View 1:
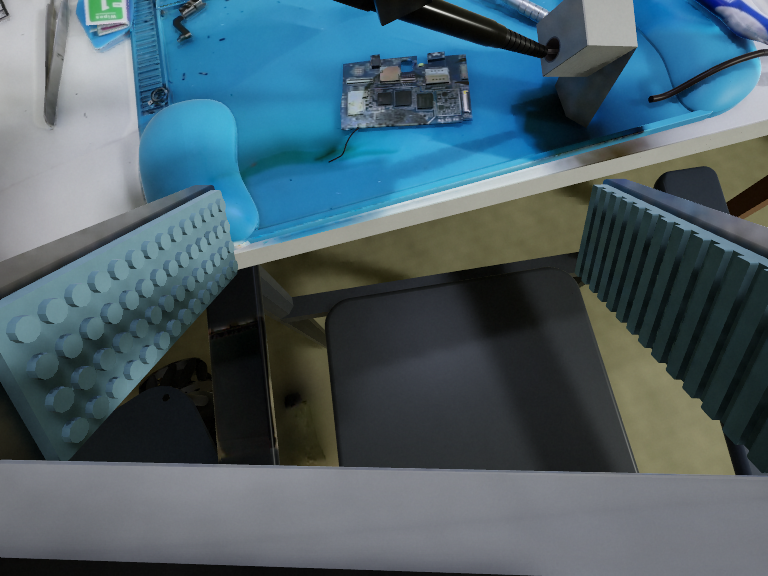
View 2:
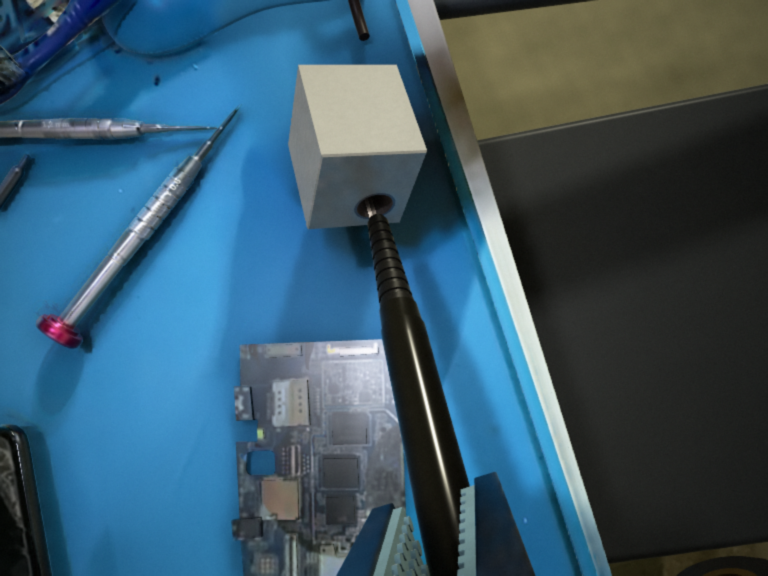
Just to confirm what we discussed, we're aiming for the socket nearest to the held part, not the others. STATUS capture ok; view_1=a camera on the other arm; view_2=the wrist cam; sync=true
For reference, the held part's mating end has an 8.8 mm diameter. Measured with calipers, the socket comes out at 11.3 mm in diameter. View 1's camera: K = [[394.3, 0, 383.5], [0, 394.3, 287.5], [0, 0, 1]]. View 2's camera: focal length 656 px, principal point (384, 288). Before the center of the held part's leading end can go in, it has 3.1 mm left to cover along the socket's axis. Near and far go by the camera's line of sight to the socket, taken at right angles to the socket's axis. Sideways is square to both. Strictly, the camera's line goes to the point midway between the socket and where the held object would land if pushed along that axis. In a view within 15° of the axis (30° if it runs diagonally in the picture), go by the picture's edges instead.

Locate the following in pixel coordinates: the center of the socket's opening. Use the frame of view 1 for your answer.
(552, 49)

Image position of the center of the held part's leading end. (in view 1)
(544, 52)

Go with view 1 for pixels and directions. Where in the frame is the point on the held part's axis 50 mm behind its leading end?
(479, 30)

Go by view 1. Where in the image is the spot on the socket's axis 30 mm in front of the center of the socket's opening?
(508, 48)

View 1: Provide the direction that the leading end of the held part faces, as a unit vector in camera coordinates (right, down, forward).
[0.87, -0.06, 0.50]

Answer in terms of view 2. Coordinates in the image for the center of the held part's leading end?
(376, 219)

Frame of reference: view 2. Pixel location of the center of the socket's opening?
(374, 206)

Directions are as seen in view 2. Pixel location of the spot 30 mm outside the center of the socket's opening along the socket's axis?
(399, 290)

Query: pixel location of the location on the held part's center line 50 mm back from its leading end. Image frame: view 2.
(408, 350)

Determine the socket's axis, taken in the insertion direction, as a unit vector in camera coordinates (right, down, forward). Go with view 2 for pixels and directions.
[-0.24, -0.85, 0.46]

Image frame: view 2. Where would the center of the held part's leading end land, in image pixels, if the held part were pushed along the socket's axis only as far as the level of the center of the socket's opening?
(374, 211)

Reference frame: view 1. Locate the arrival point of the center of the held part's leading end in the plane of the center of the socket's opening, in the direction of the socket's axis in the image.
(548, 52)

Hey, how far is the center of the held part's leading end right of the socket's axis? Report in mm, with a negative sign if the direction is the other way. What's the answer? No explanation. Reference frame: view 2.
-0.6

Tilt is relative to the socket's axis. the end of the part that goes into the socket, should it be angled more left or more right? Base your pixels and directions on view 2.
left

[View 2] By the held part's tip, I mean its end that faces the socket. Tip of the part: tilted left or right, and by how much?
Right by 2°

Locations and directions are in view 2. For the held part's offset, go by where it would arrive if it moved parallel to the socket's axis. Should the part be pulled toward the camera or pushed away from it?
pulled

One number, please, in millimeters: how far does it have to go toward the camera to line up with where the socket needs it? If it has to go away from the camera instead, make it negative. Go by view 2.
+2.6 mm

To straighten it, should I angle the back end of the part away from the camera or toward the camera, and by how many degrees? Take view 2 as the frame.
Away from the camera, 12 degrees

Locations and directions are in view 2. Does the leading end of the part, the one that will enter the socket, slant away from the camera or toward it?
away

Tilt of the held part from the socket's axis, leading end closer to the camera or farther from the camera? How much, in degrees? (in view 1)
farther, 7°
